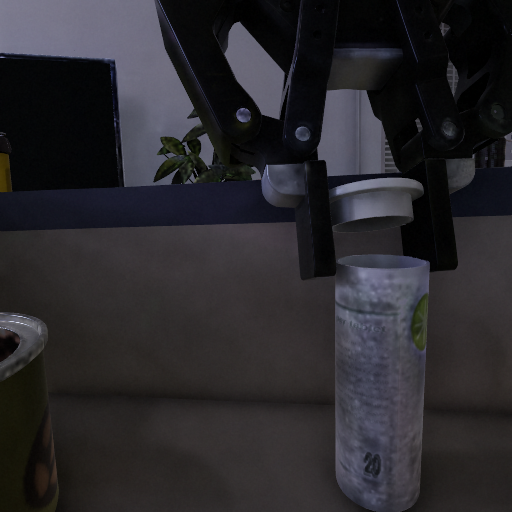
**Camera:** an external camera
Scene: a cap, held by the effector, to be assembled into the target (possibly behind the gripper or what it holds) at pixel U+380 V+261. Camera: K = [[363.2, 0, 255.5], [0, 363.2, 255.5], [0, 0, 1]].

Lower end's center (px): (370, 225)
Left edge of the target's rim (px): (337, 260)
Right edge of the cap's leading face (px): (413, 219)
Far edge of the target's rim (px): (380, 254)
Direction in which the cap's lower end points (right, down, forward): [0.07, 0.99, -0.12]
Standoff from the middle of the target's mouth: 12 mm
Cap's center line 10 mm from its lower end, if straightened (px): (370, 195)
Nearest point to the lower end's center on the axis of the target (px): (381, 225)
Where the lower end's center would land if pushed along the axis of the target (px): (369, 259)
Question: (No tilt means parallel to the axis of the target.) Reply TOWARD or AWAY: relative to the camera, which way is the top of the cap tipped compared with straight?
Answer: AWAY
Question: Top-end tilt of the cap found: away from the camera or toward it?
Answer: The top end is tilted 14° away from the camera.
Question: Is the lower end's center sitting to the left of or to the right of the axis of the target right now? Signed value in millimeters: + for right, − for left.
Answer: -3
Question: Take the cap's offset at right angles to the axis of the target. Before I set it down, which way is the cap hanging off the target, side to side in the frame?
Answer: Left
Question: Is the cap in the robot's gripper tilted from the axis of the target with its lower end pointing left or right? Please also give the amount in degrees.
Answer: 7 deg right
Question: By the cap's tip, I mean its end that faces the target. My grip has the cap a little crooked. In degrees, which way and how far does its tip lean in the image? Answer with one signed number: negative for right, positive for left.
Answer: -7°
